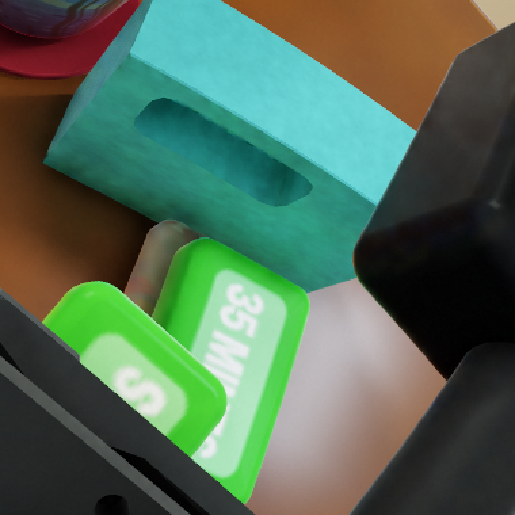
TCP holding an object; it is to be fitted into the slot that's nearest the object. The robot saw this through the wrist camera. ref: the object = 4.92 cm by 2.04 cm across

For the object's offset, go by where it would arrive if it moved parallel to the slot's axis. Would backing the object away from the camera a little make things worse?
No
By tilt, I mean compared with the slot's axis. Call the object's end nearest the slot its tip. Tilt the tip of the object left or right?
Left
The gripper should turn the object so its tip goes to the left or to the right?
So the tip goes to the left.
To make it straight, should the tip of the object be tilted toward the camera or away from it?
The tip should be tilted 7° away from the camera.
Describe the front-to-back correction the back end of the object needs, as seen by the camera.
Leaning toward the camera
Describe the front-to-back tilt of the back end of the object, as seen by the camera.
Leaning away from the camera
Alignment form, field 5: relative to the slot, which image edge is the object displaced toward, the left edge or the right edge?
Right edge
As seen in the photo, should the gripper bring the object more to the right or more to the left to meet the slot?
It should bring it more to the left.
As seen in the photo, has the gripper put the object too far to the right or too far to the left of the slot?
It has put it too far to the right.
